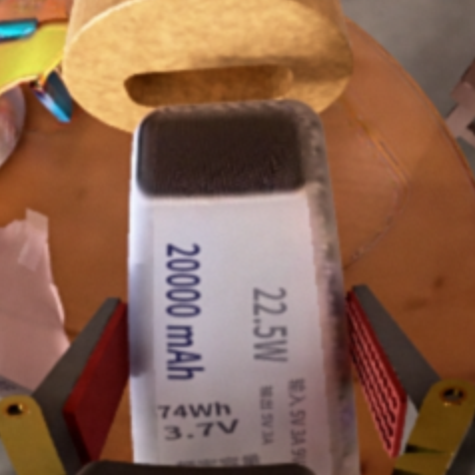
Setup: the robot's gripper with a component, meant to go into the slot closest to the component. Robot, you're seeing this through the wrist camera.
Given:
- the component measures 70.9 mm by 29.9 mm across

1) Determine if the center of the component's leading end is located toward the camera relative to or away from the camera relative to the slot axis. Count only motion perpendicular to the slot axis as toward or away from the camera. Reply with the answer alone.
Toward

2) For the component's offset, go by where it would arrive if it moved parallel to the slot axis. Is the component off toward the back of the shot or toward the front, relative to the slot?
Toward the front

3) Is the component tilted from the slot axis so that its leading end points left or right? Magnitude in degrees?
Right, 1 degree

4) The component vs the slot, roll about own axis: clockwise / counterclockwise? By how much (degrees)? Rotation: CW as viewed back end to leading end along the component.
0 degrees
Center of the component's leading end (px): x=227, y=112
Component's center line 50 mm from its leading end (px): x=233, y=239
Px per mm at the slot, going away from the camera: 1.1
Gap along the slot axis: 1.8 cm
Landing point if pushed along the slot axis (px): x=225, y=74
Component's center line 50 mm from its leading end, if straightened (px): x=235, y=239
